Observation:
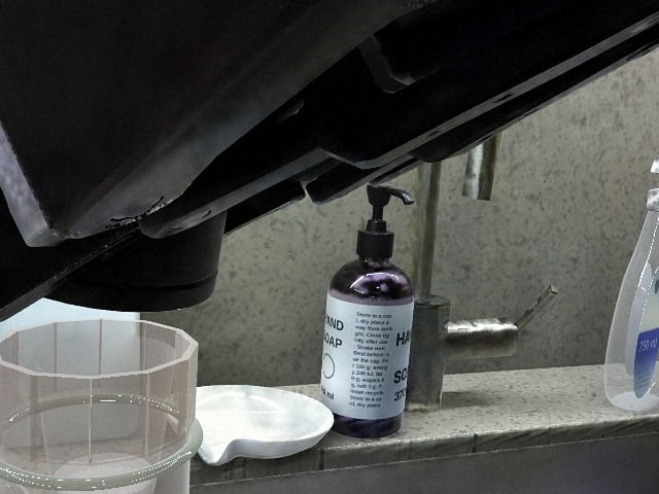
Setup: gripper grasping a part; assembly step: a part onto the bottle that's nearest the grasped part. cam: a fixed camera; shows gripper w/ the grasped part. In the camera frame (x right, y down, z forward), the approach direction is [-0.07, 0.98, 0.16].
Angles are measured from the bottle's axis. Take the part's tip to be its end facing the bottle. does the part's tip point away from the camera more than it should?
yes

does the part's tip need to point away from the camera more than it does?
no

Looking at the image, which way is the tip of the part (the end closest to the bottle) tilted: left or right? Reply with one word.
left

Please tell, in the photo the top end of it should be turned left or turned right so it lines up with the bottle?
left

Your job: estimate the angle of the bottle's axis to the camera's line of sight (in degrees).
73°

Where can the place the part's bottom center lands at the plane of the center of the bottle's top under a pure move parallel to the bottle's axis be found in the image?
(97, 343)

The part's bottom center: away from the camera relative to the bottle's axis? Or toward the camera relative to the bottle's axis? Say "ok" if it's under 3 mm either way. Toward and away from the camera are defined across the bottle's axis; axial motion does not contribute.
ok

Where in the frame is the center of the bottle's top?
(96, 344)

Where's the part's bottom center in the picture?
(99, 265)

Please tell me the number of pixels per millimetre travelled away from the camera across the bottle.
1.7

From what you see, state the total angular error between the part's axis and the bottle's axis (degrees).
12°
